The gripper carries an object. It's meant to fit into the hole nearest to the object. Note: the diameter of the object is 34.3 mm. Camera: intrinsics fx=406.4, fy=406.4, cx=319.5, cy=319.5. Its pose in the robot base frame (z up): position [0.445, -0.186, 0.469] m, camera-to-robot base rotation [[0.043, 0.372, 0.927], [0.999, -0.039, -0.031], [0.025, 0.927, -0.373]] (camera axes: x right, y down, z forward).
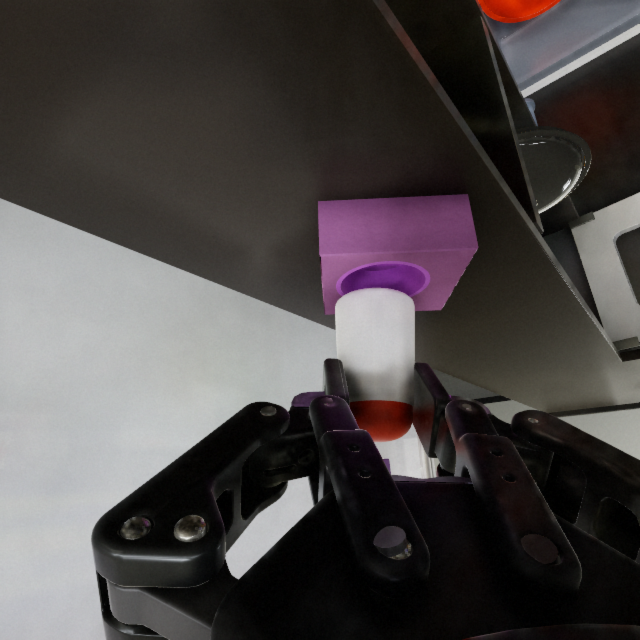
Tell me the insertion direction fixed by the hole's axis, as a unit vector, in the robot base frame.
[0.00, 0.00, -1.00]

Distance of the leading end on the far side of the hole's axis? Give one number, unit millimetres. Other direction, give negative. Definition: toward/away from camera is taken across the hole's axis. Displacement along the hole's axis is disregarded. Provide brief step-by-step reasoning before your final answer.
Leading end at (374, 303), hole at (382, 284)
Gap along the axis ≈ 3.5 mm
Pushed straight in, it lands at (373, 296)
Its miss has a component of 10.4 px away from the camera
Scale that way ≈ 1.0 px/mm
Offset = 10.4 / 1.0 = 10.4 mm
Answer: 10.4

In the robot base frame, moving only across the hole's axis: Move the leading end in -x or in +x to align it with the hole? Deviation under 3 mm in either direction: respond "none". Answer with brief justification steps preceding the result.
Move right ≈ 4.2 mm, along [-0.13, 0.99, 0.00]
Move away from the camera ≈ -10.4 mm, along [0.99, 0.13, 0.00]
x: 4.2 × -0.13 + -10.4 × 0.99 = -10.8 mm
Answer: -x

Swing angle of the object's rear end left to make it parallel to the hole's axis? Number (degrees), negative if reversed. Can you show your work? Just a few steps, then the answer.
Leading end at (374, 303)
50 mm back along its center line: (376, 418)
If it were straight, that would be at (383, 418)
The difference has a component of 6.8 px left
At about 2.56 px/mm, that's 6.8 / 2.56 = 2.7 mm
Its rear end leans asin(2.7 / 50) = 3° that way, so its leading end points right
Answer: -3

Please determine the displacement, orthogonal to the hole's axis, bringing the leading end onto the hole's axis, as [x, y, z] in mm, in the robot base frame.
[-10.8, 2.9, 0.0]

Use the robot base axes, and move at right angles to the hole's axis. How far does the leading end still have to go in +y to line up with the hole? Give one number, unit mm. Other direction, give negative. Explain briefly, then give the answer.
Move right ≈ 4.2 mm, along [-0.13, 0.99, 0.00]
Move away from the camera ≈ -10.4 mm, along [0.99, 0.13, 0.00]
y: 4.2 × 0.99 + -10.4 × 0.13 = 2.8 mm
Answer: 2.8
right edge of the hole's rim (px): (425, 280)
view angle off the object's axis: 66°
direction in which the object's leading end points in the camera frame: [0.03, -0.93, 0.37]
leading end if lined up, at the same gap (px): (383, 292)
